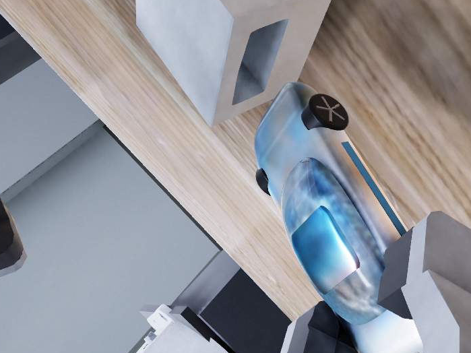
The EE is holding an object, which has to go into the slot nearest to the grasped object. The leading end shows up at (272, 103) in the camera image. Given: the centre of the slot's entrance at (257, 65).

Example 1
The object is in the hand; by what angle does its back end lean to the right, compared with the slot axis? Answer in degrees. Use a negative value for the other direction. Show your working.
Leading end at (272, 103)
50 mm back along its center line: (365, 259)
If it were straight, that would be at (382, 250)
The difference has a component of 18.8 px to the left
At about 3.95 px/mm, that's 18.8 / 3.95 = 4.8 mm
Its back end leans asin(4.8 / 50) = 6° that way, so its leading end points to the right
Answer: -6
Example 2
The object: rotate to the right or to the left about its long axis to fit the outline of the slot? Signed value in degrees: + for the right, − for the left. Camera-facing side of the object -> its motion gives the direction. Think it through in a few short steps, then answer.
Across its leading end, its midline runs from (256, 127) to (289, 77)
Matched to the slot, that would run from (265, 125) to (279, 78)
So it's rolled about 18° to the right
Answer: -18
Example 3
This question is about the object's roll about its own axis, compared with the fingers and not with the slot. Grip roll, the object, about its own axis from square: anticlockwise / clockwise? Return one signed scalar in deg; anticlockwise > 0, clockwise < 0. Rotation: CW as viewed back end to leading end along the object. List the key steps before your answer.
Across its leading end, its midline runs from (256, 127) to (289, 77)
Square in the fingers, that would run from (256, 127) to (289, 77)
So it's rolled about 0°
Answer: 0
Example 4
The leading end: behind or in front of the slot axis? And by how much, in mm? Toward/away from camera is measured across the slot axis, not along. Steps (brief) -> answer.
Leading end at (272, 103), slot at (257, 65)
Gap along the axis ≈ 13.0 mm
Pushed straight in, it lands at (245, 68)
Its miss has a component of 5.3 px toward the viewer
Scale that way ≈ 1.62 px/mm
Offset = 5.3 / 1.62 = 3.3 mm
Answer: 3.3 mm in front
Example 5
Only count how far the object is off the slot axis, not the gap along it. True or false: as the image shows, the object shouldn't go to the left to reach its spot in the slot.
True
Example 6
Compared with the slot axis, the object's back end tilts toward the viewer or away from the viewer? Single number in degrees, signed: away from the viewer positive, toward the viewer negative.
-7
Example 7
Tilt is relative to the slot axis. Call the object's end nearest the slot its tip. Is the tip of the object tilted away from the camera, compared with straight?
Yes
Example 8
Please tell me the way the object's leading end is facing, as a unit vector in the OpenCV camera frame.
[-0.48, -0.83, 0.28]
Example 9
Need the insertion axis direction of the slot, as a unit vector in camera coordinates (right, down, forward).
[-0.58, -0.79, 0.16]
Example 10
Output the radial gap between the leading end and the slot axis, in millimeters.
4.5
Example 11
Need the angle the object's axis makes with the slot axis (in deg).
9
